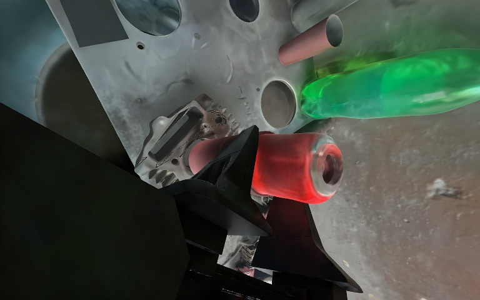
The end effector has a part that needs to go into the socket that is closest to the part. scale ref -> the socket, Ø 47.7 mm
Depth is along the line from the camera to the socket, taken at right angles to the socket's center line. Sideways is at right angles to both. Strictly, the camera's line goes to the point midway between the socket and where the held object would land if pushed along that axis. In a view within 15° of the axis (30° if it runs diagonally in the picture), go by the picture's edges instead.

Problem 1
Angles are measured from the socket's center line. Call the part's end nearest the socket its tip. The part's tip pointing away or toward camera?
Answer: toward

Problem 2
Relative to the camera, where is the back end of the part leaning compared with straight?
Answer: Away from the camera

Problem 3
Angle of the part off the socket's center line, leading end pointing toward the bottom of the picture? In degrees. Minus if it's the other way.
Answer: 10

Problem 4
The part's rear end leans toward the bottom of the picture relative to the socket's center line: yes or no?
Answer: no
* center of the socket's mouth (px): (205, 158)
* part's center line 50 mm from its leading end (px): (231, 161)
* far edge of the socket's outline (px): (221, 166)
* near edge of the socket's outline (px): (187, 149)
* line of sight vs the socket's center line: 21°
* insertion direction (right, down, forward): [-0.50, -0.12, 0.86]
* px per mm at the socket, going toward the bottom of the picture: 0.8
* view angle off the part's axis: 26°

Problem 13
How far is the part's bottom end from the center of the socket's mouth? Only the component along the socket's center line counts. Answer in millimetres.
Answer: Can't tell exactly from this far: roughly 0 to 20 mm. A closer look would settle it.
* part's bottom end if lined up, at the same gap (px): (207, 159)
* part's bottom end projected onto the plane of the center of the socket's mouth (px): (205, 158)
